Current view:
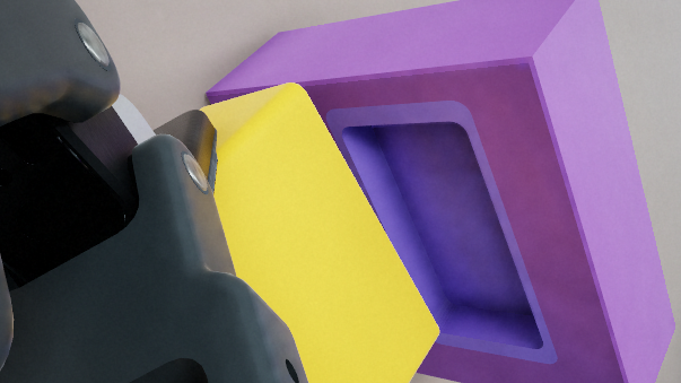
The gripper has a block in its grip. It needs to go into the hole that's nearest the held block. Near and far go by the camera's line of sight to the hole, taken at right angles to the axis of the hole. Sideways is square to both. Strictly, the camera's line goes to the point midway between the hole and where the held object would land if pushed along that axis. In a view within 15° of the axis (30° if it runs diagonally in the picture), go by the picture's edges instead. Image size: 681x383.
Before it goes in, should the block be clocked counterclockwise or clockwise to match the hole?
clockwise
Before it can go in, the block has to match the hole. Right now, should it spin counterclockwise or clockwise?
clockwise
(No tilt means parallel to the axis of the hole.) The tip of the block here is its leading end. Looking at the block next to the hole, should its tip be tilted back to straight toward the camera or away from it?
Its tip should be tilted back toward the camera.
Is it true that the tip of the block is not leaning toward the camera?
Yes
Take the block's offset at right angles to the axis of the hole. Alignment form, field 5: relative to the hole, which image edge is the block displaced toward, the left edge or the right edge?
Left edge
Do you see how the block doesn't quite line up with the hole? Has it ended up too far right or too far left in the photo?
It's ended up too far left.
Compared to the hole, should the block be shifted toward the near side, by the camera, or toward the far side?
Toward the far side, 6 mm.
